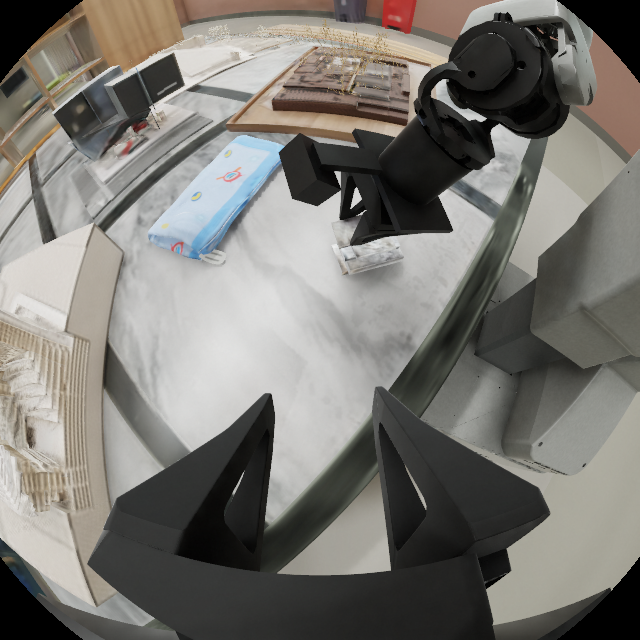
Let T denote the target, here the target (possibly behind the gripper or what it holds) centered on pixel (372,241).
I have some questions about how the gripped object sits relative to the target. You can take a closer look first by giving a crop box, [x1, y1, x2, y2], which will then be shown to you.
[270, 200, 430, 360]
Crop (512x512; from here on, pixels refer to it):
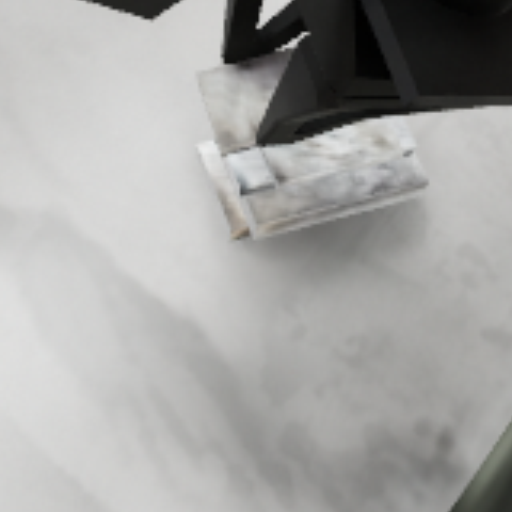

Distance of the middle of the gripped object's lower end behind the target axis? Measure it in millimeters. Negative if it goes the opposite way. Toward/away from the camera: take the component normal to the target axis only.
-12.6

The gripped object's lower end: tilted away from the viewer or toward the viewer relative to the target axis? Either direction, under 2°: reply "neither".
away

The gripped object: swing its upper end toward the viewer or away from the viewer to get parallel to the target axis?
away

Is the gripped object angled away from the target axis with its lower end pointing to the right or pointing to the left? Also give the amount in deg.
right, 2°
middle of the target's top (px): (326, 133)
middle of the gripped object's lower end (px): (261, 104)
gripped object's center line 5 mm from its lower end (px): (261, 99)
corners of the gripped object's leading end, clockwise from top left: (197, 82), (300, 54), (326, 128), (221, 157)
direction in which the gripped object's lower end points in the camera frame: [0.12, 0.07, 0.99]
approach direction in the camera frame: [0.02, 0.32, 0.95]
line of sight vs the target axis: 36°
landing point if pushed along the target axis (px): (256, 146)
